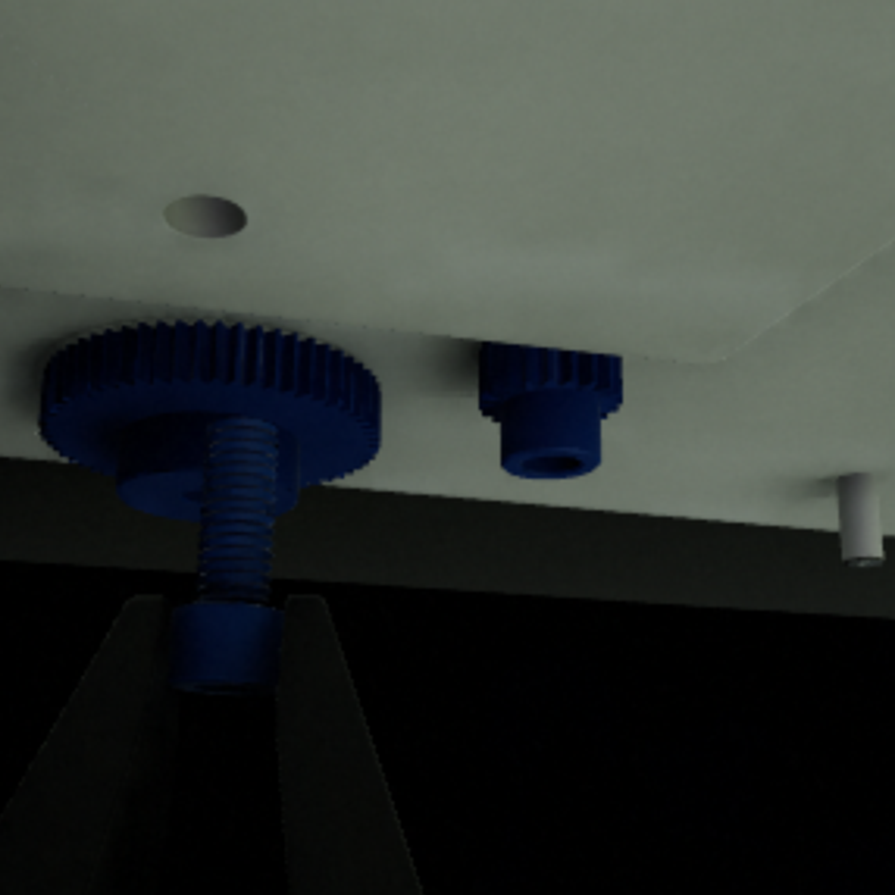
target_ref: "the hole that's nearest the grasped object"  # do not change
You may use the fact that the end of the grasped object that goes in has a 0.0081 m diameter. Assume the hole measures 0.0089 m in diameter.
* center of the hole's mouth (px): [205, 218]
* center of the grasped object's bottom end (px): [242, 430]
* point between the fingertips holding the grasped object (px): [232, 606]
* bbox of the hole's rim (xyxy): [164, 196, 245, 239]
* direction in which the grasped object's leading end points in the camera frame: [0.05, -0.97, 0.23]
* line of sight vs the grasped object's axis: 71 degrees
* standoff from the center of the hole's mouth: 22.9 mm
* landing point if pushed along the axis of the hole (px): [250, 240]
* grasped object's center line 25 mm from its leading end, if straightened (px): [232, 656]

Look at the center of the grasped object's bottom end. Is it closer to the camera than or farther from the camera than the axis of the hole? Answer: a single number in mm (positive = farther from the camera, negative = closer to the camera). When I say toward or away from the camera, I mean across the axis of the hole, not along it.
4.3

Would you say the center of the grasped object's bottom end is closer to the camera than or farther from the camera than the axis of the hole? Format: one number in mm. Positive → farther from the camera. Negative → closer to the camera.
4.3

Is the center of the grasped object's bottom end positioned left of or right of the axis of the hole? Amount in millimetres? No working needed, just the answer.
right, 5.3 mm

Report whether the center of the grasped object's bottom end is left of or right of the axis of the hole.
right
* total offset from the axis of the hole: 6.8 mm
